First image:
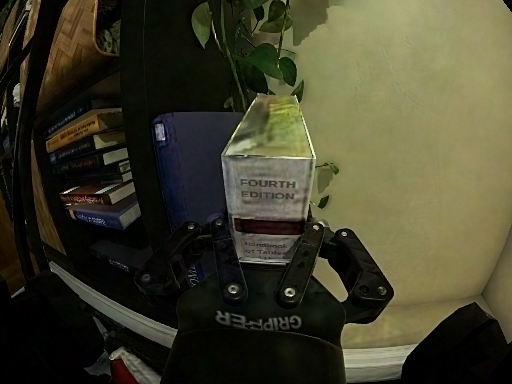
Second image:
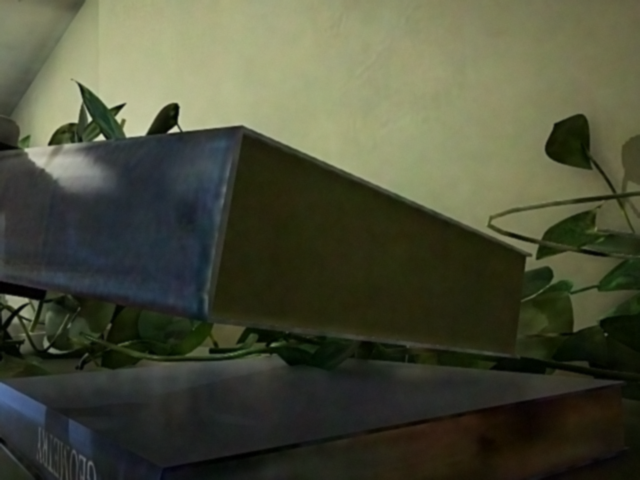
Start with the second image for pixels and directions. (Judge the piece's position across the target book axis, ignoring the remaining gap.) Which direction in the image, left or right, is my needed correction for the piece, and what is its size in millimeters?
Right, 27 mm

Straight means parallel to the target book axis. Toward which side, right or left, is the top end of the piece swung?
right

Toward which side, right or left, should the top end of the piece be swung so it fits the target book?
left
